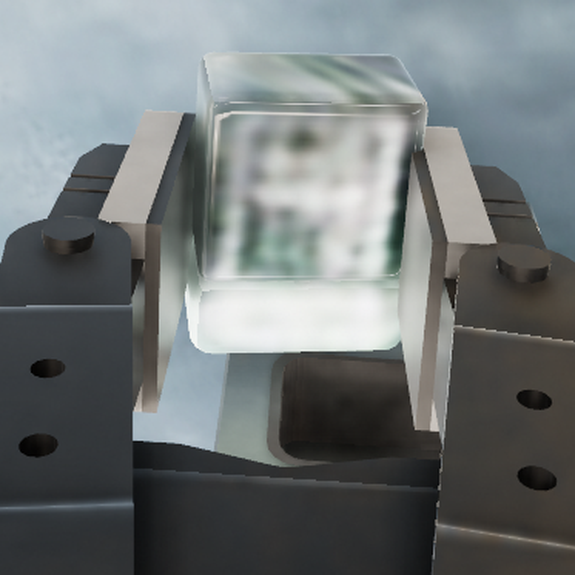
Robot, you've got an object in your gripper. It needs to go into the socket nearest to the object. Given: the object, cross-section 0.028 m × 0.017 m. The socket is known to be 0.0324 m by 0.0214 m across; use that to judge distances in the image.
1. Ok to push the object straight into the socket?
Not yet. Twist the object 10 degrees clockwise, as seen from its back end. Shift the object 15.7 mm right. Then guide it straight in.
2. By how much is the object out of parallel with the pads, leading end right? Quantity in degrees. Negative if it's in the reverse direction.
-1
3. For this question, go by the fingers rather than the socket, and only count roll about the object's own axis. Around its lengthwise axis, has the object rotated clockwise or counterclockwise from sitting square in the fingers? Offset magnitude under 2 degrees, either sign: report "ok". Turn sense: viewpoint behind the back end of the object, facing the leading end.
counterclockwise
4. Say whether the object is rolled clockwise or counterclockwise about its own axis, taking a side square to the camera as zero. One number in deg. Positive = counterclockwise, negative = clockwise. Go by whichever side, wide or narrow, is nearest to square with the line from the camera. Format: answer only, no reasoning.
11
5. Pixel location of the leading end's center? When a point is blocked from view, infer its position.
[290, 323]
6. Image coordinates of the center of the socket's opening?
[400, 412]
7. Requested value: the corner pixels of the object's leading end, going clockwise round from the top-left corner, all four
[184, 291], [376, 288], [402, 357], [193, 361]
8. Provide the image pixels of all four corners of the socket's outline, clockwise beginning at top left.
[283, 356], [510, 371], [534, 476], [277, 458]
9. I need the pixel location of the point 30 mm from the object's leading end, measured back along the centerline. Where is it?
[307, 118]
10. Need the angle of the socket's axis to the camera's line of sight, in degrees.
52 degrees
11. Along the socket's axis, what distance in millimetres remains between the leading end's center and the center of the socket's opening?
11.3 mm
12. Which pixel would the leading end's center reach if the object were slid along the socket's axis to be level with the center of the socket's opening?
[285, 393]
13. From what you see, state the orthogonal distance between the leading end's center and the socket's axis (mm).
15.8 mm
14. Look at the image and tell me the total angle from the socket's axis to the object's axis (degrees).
1 degree
